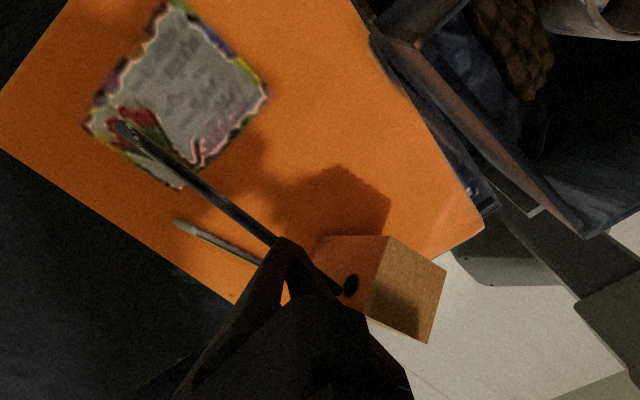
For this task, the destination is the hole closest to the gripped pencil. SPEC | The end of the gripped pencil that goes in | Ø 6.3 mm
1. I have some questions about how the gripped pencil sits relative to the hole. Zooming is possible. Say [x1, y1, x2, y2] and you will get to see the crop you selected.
[300, 240, 400, 340]
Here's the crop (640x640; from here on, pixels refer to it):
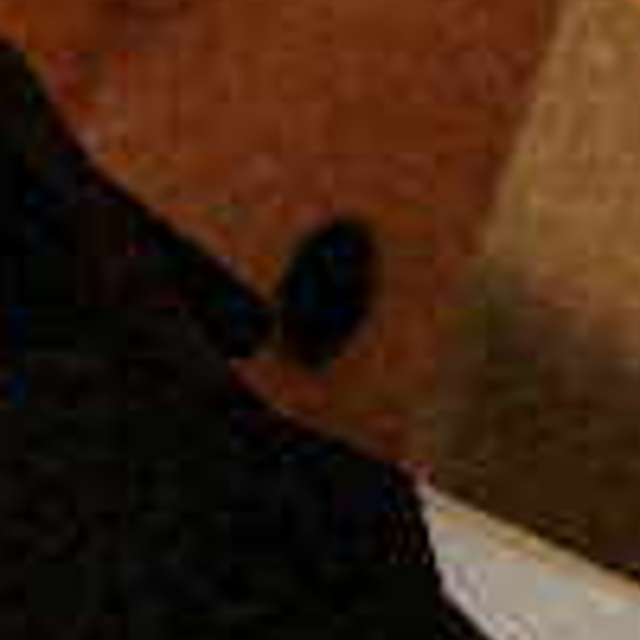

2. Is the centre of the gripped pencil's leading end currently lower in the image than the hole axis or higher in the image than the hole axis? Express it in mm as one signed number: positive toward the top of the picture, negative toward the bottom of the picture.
-5.8

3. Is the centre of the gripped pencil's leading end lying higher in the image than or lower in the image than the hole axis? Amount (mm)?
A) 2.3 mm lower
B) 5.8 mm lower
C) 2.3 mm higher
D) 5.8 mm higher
B

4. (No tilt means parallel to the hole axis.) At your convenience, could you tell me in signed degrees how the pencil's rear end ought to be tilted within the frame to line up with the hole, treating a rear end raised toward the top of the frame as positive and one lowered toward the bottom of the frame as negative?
-10°

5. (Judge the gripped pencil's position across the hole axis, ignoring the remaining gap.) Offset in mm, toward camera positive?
1.6 mm

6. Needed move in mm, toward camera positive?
-1.6 mm

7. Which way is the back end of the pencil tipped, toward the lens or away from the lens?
Away from the lens

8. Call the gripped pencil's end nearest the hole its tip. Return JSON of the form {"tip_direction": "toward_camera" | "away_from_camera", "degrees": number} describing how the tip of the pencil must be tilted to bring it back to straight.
{"tip_direction": "away_from_camera", "degrees": 11}
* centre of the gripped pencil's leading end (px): [260, 340]
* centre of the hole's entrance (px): [324, 291]

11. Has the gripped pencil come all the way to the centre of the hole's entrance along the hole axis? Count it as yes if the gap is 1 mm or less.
no
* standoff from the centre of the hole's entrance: 4.8 mm
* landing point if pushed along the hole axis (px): [305, 362]
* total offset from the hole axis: 6.1 mm
